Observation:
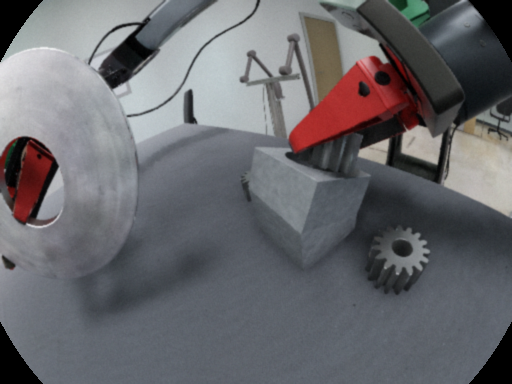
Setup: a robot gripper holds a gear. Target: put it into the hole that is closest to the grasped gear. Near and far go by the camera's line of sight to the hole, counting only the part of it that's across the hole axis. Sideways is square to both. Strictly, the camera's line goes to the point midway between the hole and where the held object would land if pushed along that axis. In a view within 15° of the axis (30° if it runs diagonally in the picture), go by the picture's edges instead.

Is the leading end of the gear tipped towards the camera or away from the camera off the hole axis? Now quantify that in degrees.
towards, 1 degree

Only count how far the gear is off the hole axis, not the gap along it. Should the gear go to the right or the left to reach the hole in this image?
The left

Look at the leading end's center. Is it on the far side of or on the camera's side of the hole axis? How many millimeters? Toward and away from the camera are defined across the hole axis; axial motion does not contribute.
Unclear from this view: probably between 8.0 mm to the camera's side and 6.0 mm to the far side. A closer look or another angle would help.

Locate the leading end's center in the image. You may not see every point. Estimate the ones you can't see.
(324, 162)

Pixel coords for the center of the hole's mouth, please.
(314, 160)

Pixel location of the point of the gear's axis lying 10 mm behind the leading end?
(327, 148)

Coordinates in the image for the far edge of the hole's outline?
(316, 155)

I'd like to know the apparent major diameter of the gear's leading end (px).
61 px

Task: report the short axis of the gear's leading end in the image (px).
12 px

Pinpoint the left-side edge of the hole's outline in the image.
(285, 152)

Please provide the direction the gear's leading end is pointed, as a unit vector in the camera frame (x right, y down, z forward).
[-0.15, 0.90, 0.40]

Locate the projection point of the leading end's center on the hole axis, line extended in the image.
(314, 158)

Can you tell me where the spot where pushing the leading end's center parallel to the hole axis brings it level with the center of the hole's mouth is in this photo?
(323, 164)
